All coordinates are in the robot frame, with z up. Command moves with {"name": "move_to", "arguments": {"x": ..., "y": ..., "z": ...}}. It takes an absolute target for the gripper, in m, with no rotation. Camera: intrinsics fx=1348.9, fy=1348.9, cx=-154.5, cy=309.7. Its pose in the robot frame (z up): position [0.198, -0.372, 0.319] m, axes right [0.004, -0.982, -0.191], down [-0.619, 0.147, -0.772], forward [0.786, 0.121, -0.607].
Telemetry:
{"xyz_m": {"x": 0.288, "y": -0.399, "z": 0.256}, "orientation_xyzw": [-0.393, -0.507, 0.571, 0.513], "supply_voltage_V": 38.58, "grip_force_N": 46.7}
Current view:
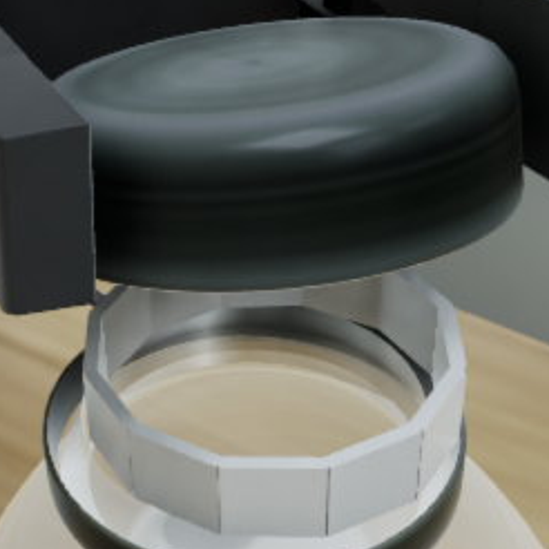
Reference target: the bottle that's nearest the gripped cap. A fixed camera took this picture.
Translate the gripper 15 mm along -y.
{"name": "move_to", "arguments": {"x": 0.288, "y": -0.414, "z": 0.256}}
